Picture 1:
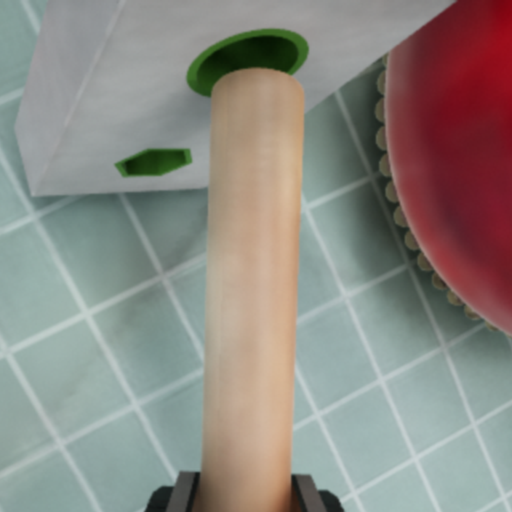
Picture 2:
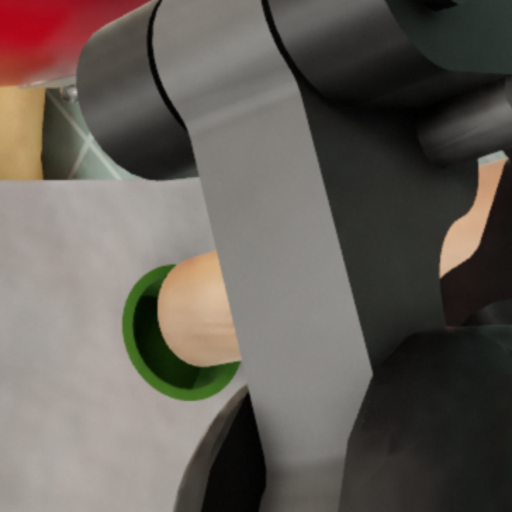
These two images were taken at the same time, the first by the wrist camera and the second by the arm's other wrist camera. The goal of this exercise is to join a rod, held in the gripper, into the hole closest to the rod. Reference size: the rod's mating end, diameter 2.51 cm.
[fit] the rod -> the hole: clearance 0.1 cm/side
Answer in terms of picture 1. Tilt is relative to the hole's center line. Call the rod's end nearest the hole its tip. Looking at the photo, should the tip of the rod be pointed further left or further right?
It should be pointed further left.
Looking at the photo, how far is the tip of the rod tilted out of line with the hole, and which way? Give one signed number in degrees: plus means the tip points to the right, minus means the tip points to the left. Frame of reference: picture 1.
13°
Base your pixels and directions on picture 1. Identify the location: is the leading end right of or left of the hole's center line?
right
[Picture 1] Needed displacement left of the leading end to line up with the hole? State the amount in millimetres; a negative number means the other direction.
2
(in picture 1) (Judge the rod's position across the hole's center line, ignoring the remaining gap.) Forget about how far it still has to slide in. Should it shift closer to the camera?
Yes
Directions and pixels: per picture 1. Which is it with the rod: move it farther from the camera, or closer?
Move it closer to the camera, 2 mm.
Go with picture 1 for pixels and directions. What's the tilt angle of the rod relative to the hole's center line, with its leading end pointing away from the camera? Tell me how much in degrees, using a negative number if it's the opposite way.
-1
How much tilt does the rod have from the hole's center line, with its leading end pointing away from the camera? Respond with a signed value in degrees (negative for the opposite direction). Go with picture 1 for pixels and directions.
-1
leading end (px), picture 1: (258, 84)
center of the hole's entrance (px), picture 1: (247, 67)
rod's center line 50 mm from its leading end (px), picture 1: (252, 277)
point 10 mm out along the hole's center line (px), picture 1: (254, 107)
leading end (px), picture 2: (192, 313)
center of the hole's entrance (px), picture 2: (185, 330)
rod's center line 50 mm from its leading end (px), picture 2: (361, 270)
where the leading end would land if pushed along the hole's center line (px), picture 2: (183, 319)
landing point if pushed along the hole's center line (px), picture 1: (255, 68)
